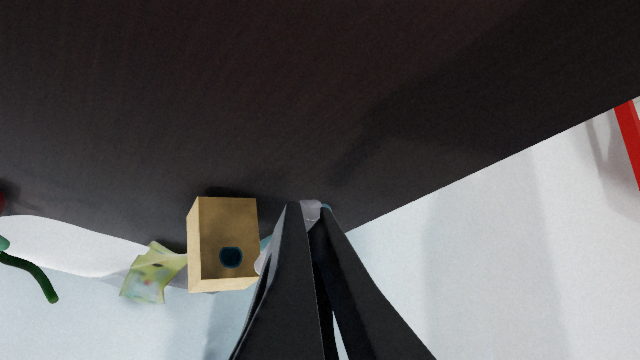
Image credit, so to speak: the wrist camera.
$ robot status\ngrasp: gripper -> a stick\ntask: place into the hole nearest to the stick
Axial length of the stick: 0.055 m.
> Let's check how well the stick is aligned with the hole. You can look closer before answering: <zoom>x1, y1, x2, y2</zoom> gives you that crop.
<zoom>190, 220, 290, 320</zoom>
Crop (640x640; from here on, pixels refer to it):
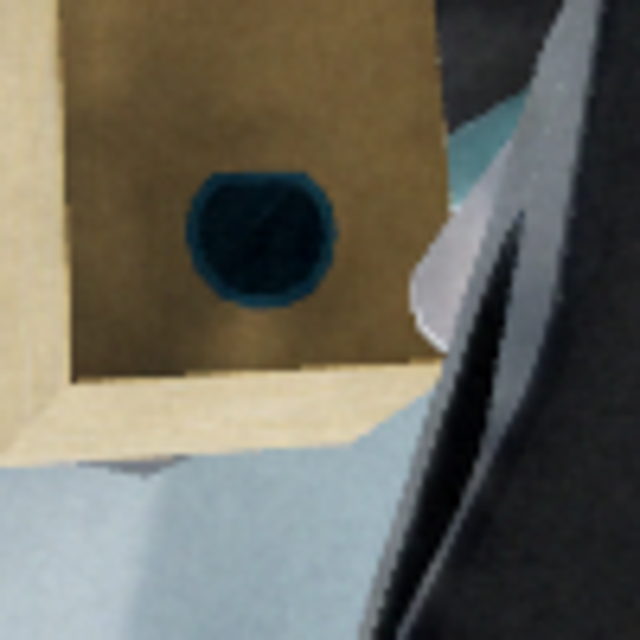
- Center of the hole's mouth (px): (262, 232)
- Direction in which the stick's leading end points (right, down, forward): [-0.34, 0.46, 0.82]
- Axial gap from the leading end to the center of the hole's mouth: 22.9 mm
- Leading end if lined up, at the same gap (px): (359, 136)
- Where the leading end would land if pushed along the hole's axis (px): (363, 375)
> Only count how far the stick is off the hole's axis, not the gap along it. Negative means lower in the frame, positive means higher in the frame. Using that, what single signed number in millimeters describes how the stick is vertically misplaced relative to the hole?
-8.9 mm
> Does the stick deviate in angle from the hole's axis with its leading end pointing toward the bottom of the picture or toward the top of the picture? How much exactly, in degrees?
Unclear from this view: probably between 27° up and 9° down. I'd look again from closer, or from another side.
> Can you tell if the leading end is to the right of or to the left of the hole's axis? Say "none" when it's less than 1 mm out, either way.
Right
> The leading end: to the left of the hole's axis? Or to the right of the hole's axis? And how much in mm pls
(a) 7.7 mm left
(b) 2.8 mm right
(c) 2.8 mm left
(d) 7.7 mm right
d
